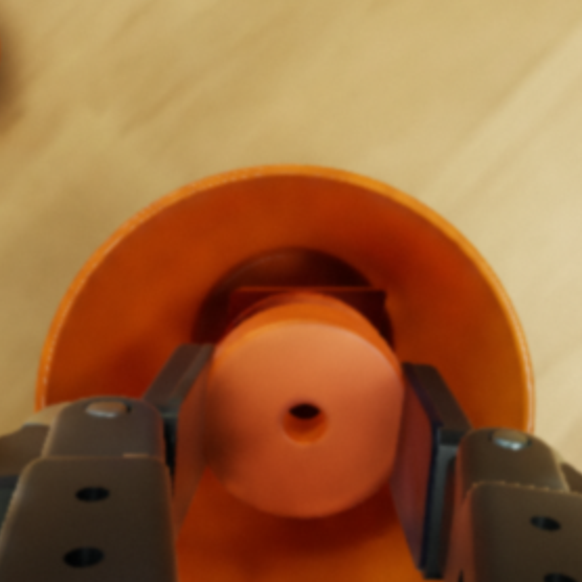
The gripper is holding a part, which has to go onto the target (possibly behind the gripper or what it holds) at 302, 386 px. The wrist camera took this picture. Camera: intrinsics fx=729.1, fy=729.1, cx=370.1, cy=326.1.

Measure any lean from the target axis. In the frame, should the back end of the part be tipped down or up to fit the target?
up
